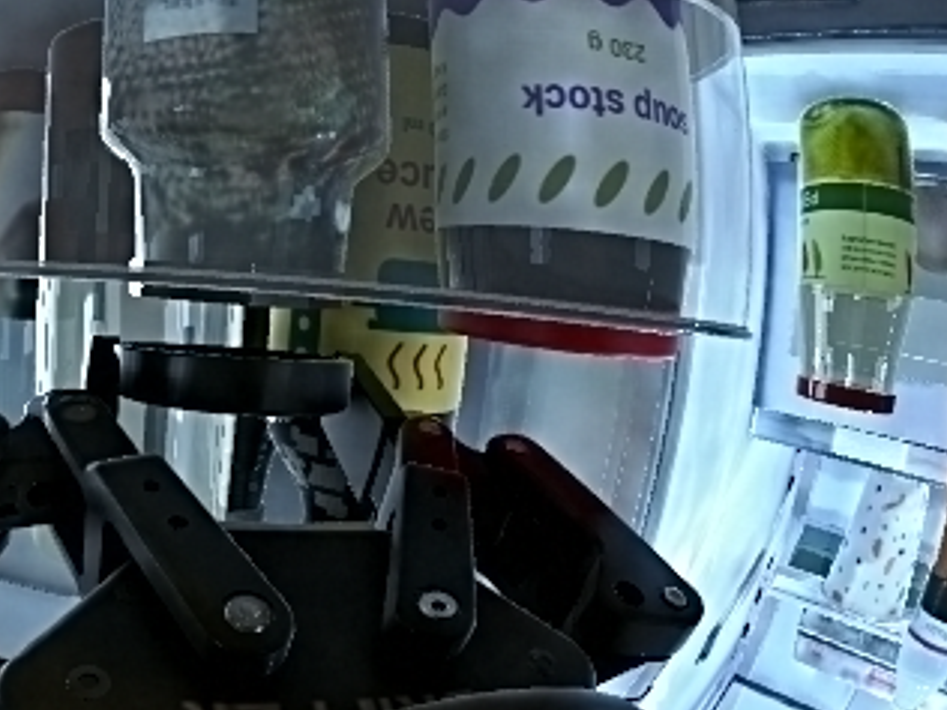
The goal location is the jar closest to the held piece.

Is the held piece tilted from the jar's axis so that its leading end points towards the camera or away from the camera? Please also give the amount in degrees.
5° away
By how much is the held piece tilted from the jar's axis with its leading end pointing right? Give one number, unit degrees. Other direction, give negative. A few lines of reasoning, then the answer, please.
Leading end at (233, 350)
10 mm back along its center line: (230, 391)
If it were straight, that would be at (229, 391)
The difference has a component of 0.6 px right
At about 4.06 px/mm, that's 0.6 / 4.06 = 0.1 mm
Its rear end leans asin(0.1 / 10) = 1° that way, so its leading end points left
Final answer: -1
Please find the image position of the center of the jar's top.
(237, 300)
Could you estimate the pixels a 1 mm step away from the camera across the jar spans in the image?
0.2
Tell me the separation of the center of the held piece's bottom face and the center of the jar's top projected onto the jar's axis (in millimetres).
12.2
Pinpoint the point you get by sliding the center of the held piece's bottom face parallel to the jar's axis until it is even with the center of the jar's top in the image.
(237, 300)
